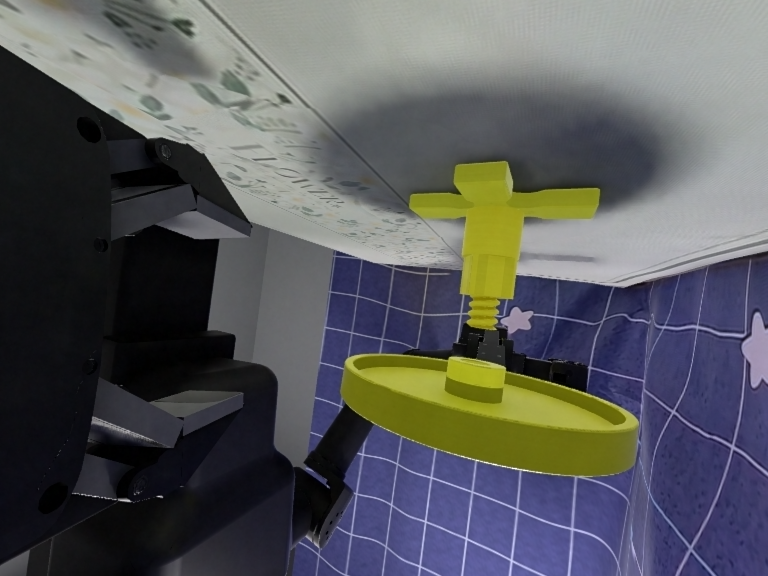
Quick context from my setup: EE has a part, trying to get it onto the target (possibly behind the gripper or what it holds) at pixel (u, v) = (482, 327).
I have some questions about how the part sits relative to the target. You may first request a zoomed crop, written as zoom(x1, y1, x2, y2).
zoom(410, 300, 530, 420)
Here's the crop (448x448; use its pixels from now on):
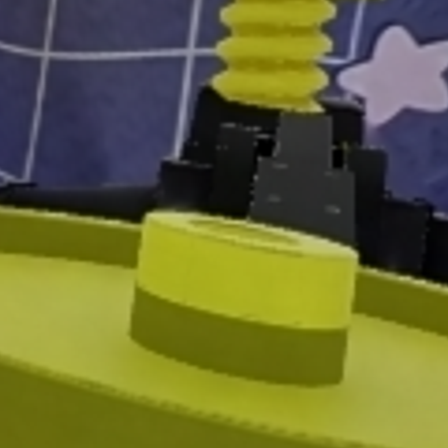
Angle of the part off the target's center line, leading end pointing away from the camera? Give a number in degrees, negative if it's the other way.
+3
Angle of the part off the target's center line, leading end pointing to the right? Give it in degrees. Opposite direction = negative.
+1
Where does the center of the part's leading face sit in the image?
(249, 232)
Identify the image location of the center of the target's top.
(270, 103)
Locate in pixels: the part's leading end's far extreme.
(250, 222)
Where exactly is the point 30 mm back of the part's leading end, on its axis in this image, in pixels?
(229, 384)
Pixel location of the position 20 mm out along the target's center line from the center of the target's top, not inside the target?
(259, 202)
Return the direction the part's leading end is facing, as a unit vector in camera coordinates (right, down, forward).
[0.15, -0.99, 0.07]
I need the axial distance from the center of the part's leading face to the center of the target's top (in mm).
25.9 mm
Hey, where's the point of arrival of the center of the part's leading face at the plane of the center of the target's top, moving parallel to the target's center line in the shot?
(264, 103)
